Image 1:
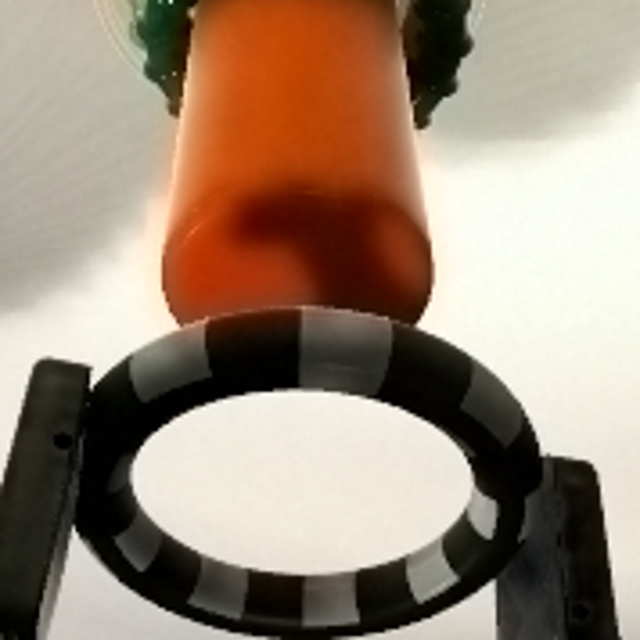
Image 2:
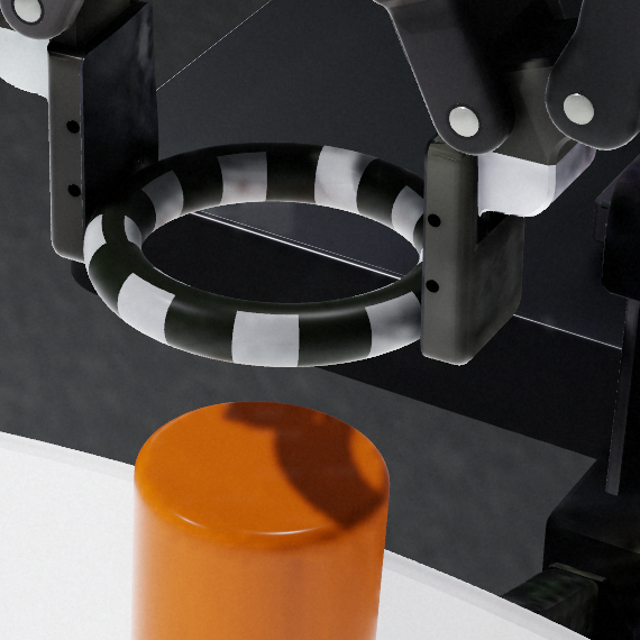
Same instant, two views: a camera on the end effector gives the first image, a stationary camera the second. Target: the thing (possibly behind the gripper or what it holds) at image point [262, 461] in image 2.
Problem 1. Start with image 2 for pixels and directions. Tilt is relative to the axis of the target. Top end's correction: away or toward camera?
toward

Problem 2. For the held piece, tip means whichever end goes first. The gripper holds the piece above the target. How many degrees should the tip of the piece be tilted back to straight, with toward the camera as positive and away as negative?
-2°

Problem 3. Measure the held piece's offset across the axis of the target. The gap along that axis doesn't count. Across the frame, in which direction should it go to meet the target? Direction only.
left

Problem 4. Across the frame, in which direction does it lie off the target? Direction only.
right

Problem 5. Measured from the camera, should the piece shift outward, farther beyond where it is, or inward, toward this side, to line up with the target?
Inward
